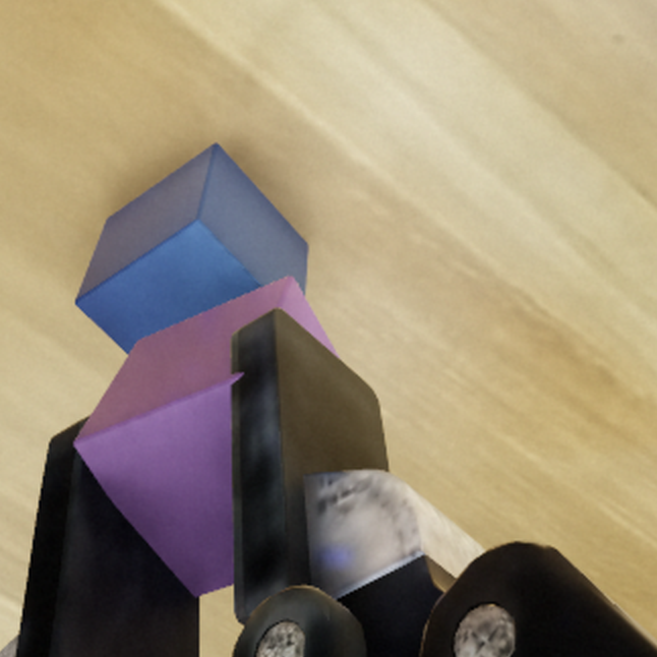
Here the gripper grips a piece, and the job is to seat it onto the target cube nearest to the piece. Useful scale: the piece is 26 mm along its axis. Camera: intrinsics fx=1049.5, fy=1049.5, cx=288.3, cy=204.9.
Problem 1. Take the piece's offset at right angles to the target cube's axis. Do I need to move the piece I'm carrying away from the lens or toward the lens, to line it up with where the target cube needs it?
I need to move it away from the lens.

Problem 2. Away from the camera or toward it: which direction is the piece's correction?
Away from the camera.

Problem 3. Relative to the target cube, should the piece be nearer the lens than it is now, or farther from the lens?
Farther

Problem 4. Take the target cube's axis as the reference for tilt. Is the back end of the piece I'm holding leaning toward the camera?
Yes.

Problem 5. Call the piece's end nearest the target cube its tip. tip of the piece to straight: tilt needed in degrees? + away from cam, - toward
-7.0°

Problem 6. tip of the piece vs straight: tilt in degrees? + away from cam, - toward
+7.0°

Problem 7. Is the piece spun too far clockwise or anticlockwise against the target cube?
clockwise

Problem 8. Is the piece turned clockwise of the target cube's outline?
Yes.

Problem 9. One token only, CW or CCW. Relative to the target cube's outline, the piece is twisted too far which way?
CW

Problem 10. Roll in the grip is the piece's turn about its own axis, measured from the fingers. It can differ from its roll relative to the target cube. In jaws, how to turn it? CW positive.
-7.7°

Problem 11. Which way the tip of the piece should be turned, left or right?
It should be turned to the left.

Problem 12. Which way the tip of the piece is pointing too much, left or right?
It points too much to the right.

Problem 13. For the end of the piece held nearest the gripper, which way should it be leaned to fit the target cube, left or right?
right

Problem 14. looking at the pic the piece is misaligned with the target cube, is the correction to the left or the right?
to the left

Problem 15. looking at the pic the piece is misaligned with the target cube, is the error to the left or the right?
to the right

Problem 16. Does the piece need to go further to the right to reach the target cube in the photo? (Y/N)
N
